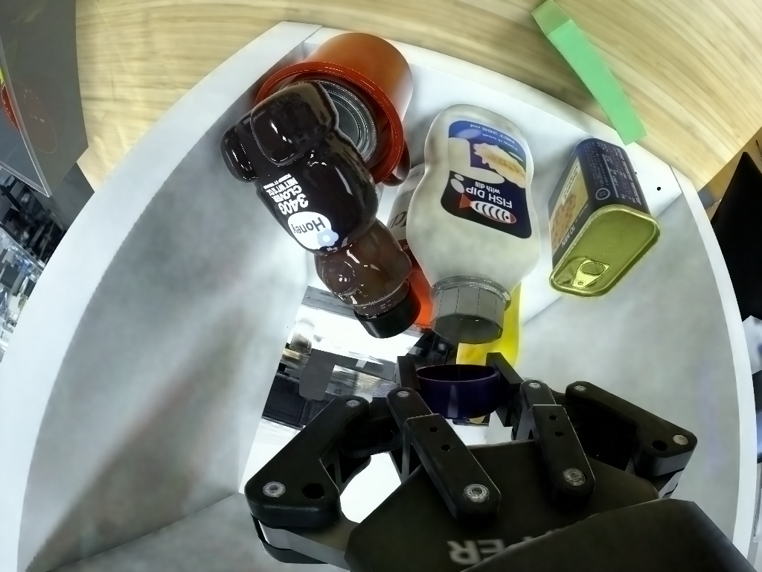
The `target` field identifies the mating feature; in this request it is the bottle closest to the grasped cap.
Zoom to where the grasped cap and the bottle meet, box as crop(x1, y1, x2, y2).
crop(420, 270, 580, 430)
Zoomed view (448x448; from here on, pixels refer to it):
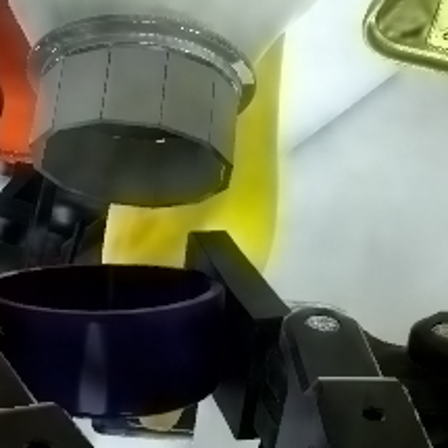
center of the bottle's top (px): x=130, y=168
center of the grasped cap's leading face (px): x=100, y=283
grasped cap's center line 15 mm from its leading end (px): x=98, y=370
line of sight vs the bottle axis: 66.1°
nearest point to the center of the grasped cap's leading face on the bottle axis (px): x=113, y=279
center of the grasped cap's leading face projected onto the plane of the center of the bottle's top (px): x=117, y=173
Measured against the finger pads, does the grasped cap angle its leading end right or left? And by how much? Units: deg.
0.0°
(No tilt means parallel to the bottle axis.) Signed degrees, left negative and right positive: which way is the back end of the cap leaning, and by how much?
+8.0°
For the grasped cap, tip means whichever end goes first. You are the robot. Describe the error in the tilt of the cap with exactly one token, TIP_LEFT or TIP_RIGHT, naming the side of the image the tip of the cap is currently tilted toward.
TIP_LEFT
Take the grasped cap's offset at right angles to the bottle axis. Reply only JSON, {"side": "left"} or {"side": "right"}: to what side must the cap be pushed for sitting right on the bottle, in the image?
{"side": "right"}
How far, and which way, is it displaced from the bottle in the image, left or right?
2.0 mm left
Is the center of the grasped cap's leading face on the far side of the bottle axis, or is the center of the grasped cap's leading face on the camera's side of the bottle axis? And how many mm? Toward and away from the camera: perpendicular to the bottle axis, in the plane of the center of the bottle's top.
far side, 2.9 mm
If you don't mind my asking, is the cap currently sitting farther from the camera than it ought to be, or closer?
farther
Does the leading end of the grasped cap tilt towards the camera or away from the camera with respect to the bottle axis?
towards
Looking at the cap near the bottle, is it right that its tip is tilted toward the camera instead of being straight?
Yes
